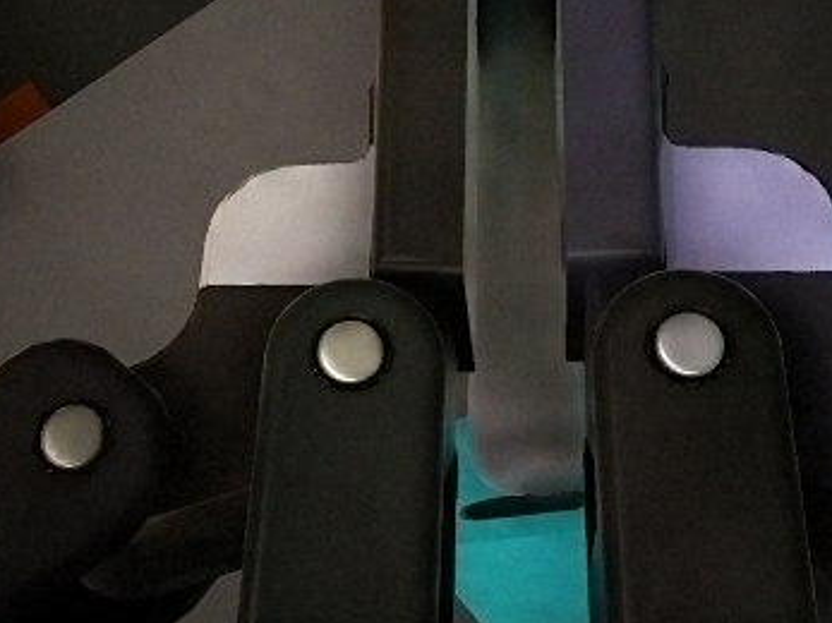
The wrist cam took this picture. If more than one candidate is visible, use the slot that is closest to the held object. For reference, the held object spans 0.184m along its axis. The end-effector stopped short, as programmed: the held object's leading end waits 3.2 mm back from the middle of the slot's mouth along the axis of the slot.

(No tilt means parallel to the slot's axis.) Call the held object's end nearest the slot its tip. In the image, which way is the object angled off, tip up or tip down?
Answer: Tip down

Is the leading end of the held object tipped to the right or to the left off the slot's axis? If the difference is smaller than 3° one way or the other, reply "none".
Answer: left

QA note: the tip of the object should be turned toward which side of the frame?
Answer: Right

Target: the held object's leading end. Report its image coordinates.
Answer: (530, 491)

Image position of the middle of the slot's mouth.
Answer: (524, 504)

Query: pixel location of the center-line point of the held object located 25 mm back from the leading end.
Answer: (524, 381)

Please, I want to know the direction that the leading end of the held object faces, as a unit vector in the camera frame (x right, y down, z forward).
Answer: [0.13, 0.67, 0.73]

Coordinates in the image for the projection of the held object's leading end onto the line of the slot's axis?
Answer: (516, 493)

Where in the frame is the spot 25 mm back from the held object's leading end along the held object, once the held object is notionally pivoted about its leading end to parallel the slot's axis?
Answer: (470, 400)

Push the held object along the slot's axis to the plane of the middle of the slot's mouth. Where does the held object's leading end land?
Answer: (537, 502)
